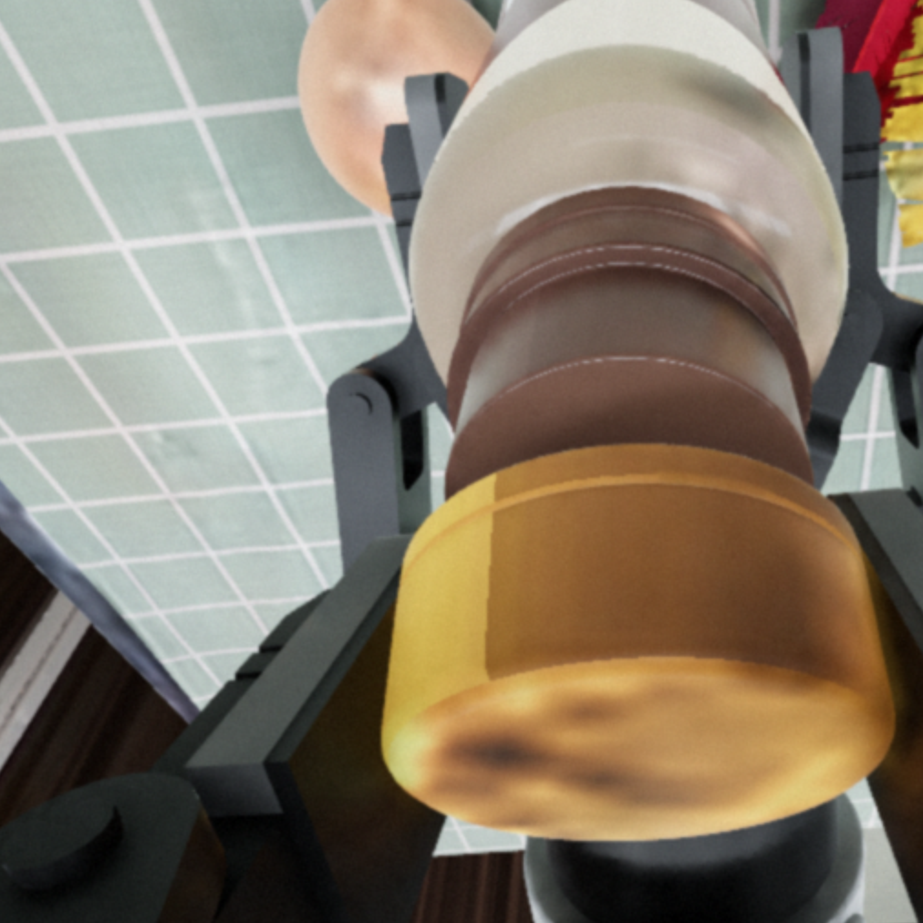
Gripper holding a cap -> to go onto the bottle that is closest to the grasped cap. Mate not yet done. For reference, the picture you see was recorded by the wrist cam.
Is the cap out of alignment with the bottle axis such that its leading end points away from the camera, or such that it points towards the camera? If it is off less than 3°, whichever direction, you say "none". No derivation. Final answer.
towards
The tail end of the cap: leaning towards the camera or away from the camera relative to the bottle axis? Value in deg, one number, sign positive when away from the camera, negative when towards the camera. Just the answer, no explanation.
9.2
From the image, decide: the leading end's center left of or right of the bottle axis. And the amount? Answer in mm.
right, 0.2 mm
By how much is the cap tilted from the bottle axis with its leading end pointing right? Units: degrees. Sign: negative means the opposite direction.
-1.3
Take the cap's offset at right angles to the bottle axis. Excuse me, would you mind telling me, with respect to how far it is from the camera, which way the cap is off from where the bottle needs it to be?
Too far from the camera
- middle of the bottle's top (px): (629, 516)
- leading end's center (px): (633, 595)
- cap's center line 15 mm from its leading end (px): (640, 758)
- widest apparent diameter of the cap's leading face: 458 px
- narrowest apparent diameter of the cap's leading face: 250 px
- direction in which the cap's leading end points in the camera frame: [-0.05, -0.82, 0.56]
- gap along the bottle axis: 7.8 mm
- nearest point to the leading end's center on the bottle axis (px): (630, 578)
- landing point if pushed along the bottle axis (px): (632, 533)
